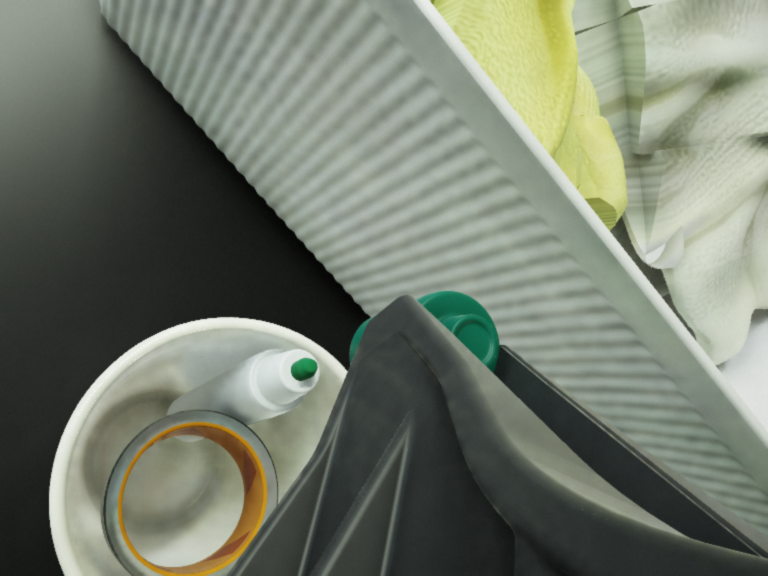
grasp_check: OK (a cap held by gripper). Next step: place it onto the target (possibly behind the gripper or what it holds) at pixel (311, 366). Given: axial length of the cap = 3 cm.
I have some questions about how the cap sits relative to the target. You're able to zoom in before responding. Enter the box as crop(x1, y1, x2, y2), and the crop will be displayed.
crop(230, 230, 430, 430)
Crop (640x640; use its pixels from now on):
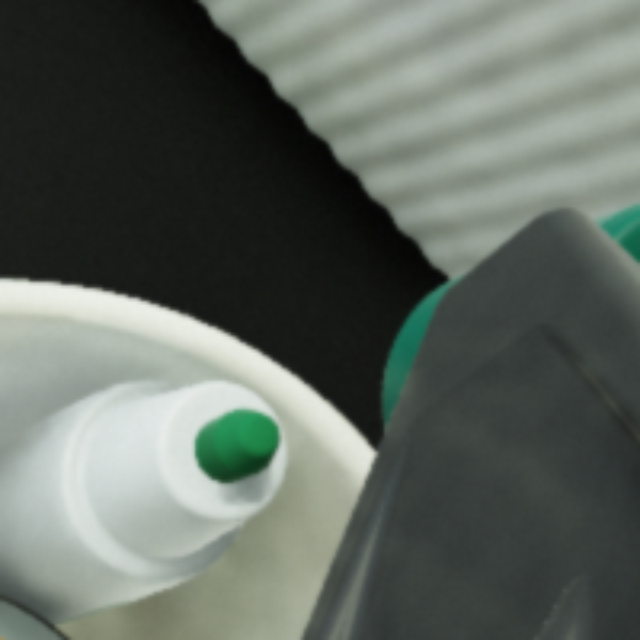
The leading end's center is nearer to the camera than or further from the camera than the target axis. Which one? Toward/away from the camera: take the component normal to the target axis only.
further
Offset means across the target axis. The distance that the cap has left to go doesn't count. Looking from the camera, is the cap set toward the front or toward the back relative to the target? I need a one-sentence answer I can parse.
It is set toward the back.
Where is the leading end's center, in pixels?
[503, 405]
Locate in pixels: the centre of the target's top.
[261, 436]
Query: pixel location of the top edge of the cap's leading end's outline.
[478, 269]
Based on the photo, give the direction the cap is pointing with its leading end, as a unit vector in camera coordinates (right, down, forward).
[-0.46, 0.18, 0.87]
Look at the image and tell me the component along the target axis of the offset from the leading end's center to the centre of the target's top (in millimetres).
35.1
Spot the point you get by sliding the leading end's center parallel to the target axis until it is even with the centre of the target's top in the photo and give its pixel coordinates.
[284, 442]
